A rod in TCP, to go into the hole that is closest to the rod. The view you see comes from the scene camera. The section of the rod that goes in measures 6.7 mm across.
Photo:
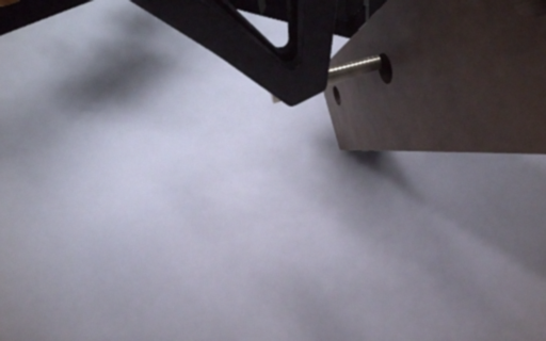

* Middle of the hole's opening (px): (384, 68)
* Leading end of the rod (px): (378, 61)
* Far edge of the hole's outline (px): (378, 70)
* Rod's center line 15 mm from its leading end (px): (338, 73)
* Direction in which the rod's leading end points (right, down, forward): [0.96, -0.28, 0.04]
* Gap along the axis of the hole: 0.0023 m
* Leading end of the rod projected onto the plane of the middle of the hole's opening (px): (384, 59)

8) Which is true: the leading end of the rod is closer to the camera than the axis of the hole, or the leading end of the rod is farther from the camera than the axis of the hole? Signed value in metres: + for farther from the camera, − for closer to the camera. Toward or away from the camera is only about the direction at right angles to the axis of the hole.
-0.0016

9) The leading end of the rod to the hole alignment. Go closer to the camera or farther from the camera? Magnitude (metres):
Farther, 0.0016 m

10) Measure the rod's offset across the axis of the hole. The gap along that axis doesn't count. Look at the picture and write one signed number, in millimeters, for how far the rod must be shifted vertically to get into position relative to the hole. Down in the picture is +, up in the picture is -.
+3.0 mm

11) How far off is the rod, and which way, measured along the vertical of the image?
3.0 mm toward the top

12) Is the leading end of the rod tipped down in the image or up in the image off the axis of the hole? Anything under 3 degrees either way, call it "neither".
neither
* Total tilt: 1.3 degrees
